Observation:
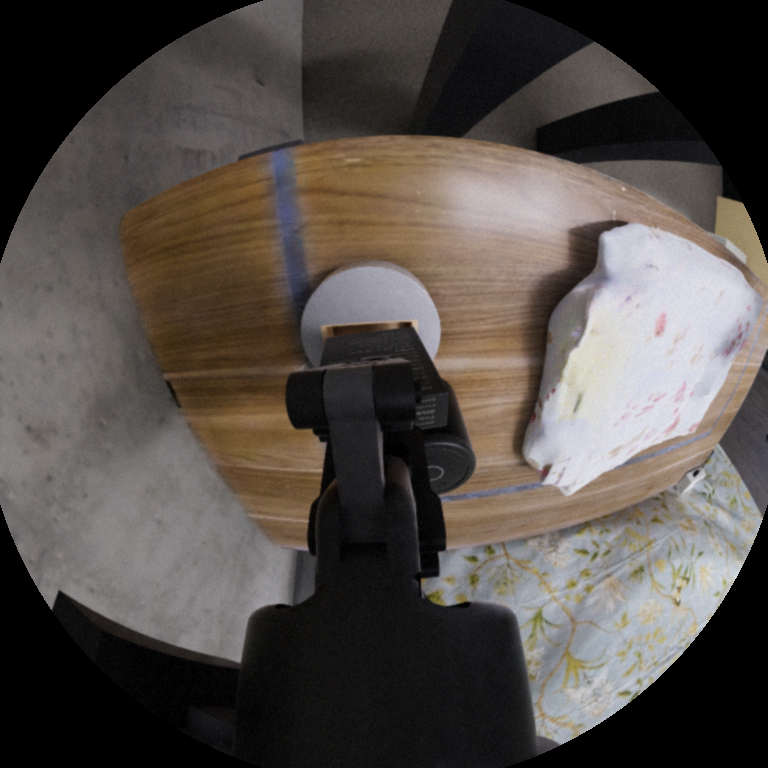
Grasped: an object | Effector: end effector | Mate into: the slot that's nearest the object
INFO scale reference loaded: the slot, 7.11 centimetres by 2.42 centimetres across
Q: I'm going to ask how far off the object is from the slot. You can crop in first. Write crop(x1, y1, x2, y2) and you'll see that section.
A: crop(290, 250, 470, 430)
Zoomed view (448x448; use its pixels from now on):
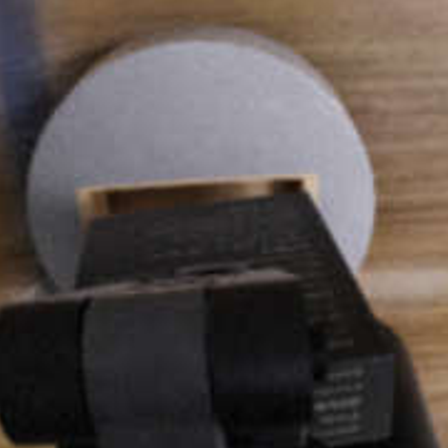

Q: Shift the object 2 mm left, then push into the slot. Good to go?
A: No. Tilt the object's tail end 5.4° left and 2.9° away from the camera, pivoting on its leading end. Then make that move, and slide it straight in.
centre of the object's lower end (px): [202, 235]
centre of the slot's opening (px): [198, 216]
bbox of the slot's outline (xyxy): [89, 178, 305, 254]
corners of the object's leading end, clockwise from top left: [87, 218], [308, 190], [311, 253], [100, 280]
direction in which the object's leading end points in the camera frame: [-0.10, -0.54, 0.84]
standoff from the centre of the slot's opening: 14 mm
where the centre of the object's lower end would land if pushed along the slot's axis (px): [203, 216]
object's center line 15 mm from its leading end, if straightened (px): [200, 258]
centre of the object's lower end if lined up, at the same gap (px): [196, 235]
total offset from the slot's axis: 2 mm
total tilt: 6.1°
